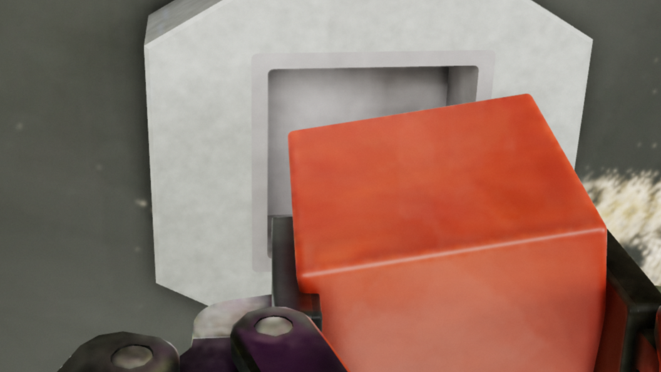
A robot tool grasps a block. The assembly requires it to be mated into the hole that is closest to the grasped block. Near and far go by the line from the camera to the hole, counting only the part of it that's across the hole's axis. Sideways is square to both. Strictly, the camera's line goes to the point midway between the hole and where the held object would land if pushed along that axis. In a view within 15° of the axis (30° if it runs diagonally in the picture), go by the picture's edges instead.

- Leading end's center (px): (419, 208)
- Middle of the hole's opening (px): (370, 164)
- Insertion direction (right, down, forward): [-0.13, -0.38, 0.92]
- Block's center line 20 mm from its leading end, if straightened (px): (445, 257)
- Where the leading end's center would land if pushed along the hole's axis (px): (385, 147)
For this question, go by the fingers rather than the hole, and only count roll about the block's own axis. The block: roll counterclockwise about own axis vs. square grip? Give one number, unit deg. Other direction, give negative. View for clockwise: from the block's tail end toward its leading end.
9
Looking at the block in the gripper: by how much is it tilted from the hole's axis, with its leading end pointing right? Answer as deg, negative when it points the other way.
7
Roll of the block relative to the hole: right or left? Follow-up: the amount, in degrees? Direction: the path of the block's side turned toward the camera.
11 degrees left
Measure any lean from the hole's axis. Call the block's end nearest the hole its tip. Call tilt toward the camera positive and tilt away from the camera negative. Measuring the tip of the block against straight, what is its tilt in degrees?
+6°
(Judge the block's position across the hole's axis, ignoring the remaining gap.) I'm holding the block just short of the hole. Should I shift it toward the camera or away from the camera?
I should shift it away from the camera.
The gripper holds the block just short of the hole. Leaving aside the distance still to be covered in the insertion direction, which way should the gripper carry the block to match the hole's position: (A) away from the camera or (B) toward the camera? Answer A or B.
A
